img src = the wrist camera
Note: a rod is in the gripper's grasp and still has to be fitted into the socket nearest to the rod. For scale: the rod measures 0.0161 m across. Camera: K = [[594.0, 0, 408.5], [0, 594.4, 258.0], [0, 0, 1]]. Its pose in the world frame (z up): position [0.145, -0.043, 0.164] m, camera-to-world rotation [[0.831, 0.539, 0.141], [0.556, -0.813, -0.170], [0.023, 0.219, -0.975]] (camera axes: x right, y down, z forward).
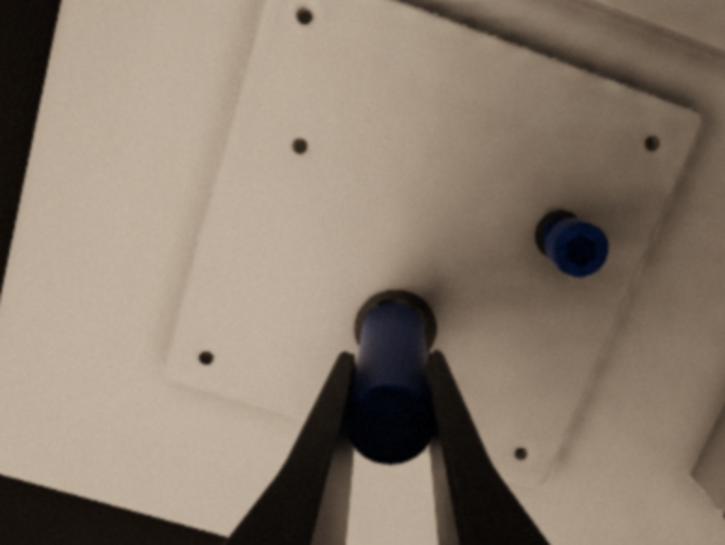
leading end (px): (393, 330)
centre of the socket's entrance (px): (395, 329)
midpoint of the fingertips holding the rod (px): (387, 359)
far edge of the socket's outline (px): (395, 359)
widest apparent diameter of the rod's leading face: 61 px
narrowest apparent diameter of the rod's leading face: 58 px
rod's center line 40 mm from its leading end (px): (391, 402)
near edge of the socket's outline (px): (395, 298)
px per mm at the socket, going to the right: 3.8
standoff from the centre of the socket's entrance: 1 mm
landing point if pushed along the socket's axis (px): (393, 329)
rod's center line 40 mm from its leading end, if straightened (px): (392, 399)
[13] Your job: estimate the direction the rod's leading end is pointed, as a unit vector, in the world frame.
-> [0.00, 0.02, -1.00]
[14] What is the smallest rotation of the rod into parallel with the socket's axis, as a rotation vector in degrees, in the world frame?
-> [-1, 0, 0]
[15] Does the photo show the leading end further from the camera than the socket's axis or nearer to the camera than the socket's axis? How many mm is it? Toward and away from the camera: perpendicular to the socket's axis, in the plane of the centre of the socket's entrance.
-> 0 mm
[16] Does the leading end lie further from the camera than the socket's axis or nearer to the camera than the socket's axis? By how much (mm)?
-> 0 mm
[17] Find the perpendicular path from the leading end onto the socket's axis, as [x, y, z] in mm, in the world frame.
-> [0.5, 0.3, 0.0]
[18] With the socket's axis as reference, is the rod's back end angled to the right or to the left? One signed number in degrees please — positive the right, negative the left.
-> 0
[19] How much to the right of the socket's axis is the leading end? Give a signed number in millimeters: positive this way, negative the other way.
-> -1
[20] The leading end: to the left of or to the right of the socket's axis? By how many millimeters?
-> left, 1 mm
